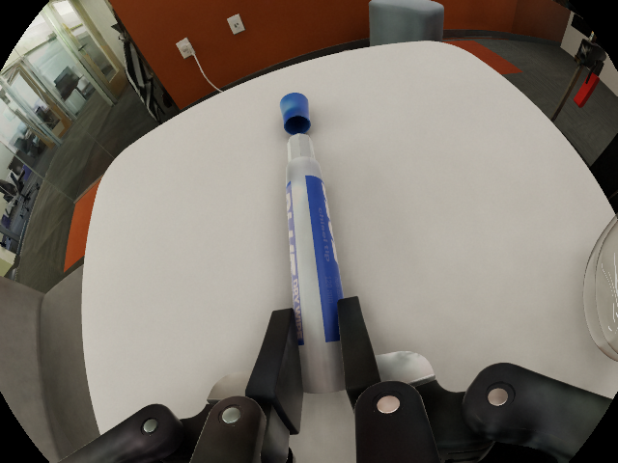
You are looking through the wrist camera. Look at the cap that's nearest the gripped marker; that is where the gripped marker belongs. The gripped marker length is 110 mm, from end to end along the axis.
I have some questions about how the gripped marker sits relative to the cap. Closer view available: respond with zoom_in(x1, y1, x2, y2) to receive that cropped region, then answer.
zoom_in(200, 60, 360, 220)
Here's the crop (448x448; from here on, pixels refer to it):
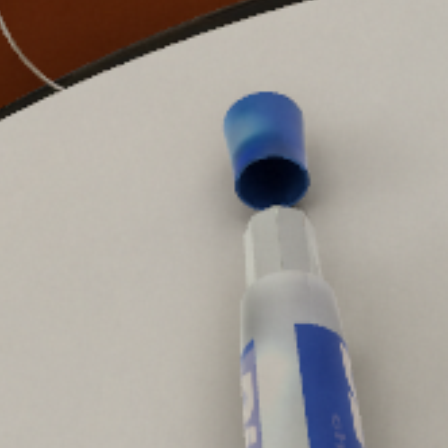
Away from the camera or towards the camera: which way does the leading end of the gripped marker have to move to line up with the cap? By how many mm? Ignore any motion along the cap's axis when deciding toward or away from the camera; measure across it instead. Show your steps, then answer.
Leading end at [279, 232], cap at [272, 183]
Gap along the axis ≈ 19.8 mm
Pushed straight in, it lands at [269, 169]
Its miss has a component of 14.8 px towards the camera
Scale that way ≈ 3.69 px/mm
Offset = 14.8 / 3.69 = 4.0 mm
=> Away, 4.0 mm
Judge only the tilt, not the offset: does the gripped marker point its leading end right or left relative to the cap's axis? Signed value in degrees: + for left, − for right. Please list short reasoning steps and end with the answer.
Leading end at [279, 232]
30 mm back along its center line: [293, 355]
If it were straight, that would be at [297, 359]
The difference has a component of 3.2 px left
At about 6.35 px/mm, that's 3.2 / 6.35 = 0.5 mm
Its tail end leans asin(0.5 / 30) = 1° that way, so its leading end points right
=> -1
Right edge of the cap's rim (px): [306, 179]
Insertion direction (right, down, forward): [-0.12, -0.89, 0.44]
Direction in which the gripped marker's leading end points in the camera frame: [-0.10, -0.88, 0.47]
